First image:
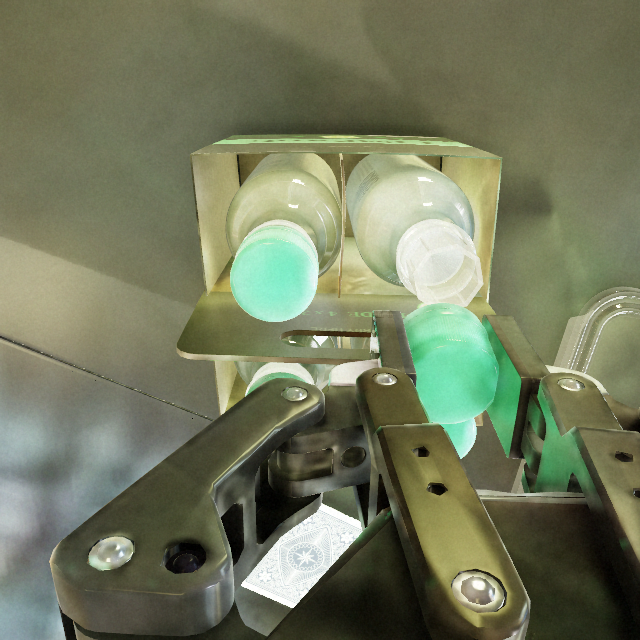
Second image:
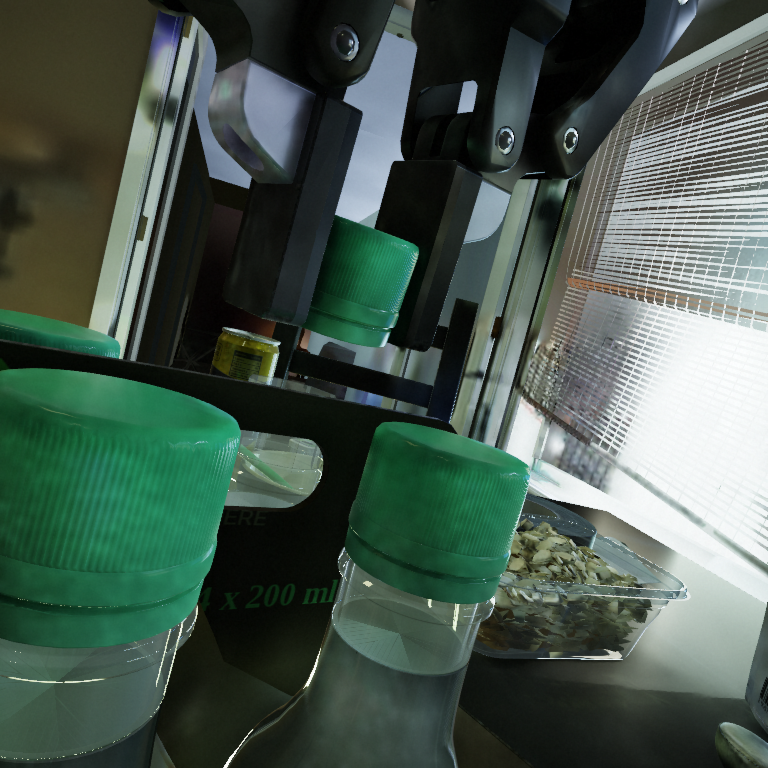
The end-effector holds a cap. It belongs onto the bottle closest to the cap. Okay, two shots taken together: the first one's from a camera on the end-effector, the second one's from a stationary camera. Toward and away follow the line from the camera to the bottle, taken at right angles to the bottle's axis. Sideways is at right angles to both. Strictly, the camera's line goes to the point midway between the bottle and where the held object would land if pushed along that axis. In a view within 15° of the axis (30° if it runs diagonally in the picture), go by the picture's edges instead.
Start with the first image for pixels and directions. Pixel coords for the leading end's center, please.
[438, 342]
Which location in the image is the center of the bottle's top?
[448, 278]
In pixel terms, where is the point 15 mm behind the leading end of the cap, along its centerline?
[446, 373]
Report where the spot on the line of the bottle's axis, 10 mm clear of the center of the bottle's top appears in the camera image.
[455, 289]
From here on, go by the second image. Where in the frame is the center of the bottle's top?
[293, 386]
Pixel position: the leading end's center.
[326, 324]
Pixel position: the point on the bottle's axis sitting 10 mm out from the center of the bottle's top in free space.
[305, 343]
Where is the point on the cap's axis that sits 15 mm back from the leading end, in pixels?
[350, 252]
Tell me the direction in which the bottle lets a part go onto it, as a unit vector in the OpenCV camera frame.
[-0.26, 0.96, 0.08]
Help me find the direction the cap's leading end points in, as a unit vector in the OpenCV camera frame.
[-0.33, 0.92, 0.22]
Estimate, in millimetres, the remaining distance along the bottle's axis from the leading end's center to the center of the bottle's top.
15.5 mm
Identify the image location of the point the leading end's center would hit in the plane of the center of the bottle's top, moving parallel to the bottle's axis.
[306, 398]
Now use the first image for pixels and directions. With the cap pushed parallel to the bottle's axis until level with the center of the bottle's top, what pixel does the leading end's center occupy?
[429, 322]
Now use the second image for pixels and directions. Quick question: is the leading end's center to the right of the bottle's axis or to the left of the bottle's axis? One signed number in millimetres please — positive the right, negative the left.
3.3
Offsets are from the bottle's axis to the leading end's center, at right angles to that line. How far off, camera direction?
14.2 mm too close to the camera.
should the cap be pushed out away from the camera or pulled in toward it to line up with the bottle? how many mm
pushed out away from the camera, 14.2 mm
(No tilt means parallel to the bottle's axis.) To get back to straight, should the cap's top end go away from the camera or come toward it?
Away
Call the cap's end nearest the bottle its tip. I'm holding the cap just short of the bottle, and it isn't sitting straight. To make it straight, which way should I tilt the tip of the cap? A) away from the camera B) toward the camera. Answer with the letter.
B
